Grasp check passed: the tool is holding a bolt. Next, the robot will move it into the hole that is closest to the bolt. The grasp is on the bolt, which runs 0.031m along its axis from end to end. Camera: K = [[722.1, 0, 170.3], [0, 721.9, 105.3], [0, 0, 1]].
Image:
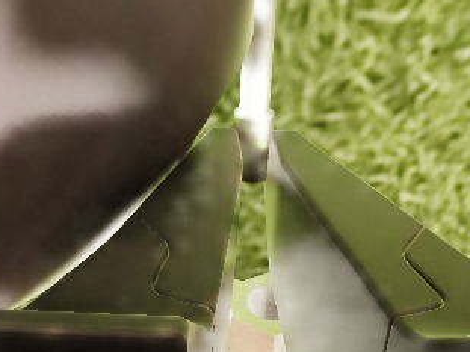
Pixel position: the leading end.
(250, 173)

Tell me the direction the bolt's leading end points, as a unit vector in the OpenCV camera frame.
[0.00, 0.91, 0.42]

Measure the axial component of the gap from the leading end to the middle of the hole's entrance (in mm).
27 mm

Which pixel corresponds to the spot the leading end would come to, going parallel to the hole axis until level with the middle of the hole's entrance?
(244, 307)

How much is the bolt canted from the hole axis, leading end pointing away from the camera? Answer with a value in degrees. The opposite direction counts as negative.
-2

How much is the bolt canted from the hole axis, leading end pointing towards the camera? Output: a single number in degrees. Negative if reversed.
2

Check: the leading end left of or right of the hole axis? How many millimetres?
left, 5 mm

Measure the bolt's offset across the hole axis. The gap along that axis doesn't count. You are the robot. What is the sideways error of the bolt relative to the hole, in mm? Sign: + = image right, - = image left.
-5 mm

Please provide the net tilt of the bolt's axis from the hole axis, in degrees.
2°
